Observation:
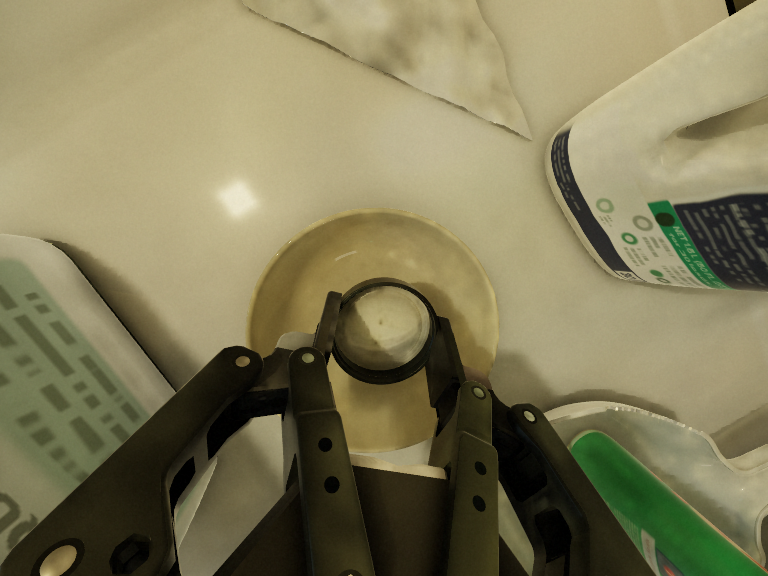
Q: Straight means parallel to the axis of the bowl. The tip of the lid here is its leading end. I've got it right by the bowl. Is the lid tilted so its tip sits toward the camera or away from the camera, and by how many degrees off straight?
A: Tip toward the camera, 4°

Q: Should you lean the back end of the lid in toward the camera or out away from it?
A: toward

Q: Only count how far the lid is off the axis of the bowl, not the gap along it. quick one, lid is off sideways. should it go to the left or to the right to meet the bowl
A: to the left

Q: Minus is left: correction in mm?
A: -4.3 mm

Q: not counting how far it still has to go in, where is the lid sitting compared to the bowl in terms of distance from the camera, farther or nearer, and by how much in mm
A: nearer, 12.8 mm

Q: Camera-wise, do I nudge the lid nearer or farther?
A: farther
